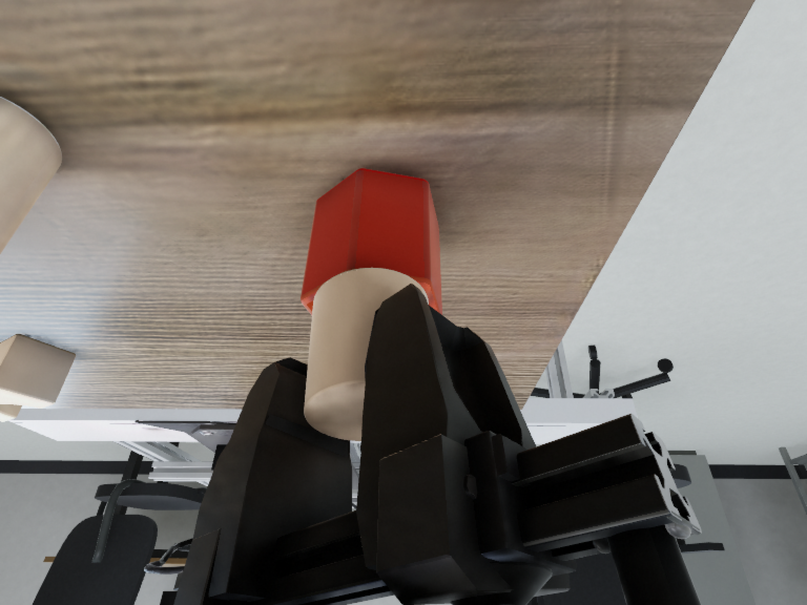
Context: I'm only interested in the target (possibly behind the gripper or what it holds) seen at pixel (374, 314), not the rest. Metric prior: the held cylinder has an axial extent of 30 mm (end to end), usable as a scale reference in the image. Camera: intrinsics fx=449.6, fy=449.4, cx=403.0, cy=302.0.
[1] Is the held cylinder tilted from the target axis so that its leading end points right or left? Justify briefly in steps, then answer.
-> Leading end at [371, 305]
10 mm back along its center line: [371, 338]
If it were straight, that would be at [369, 341]
The difference has a component of 2.5 px right
At about 4.18 px/mm, that's 2.5 / 4.18 = 0.6 mm
Its tail end leans asin(0.6 / 10) = 3° that way, so its leading end points left
=> Left
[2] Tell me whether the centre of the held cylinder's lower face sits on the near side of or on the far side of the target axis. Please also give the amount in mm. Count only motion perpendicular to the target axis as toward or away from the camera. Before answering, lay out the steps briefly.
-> Leading end at [371, 305], target at [374, 314]
Gap along the axis ≈ 6.6 mm
Pushed straight on, it lands at [372, 284]
Its miss has a component of 30.3 px to the near side
Scale that way ≈ 1.96 px/mm
Offset = 30.3 / 1.96 = 15.5 mm
=> Near side, 15.5 mm
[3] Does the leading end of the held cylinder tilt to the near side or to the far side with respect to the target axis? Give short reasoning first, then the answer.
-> If it were straight, the held cylinder would be seen about 58° from end-on
It's seen about 51° from end-on
Its tail end leans 58 - 51 = 7° to the near side, so its leading end points to the far side
=> Far side
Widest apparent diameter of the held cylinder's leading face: 115 px
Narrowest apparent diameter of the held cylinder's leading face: 72 px
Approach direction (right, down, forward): [0.01, -0.84, 0.54]
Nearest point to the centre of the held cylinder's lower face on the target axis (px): [373, 335]
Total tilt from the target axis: 8°
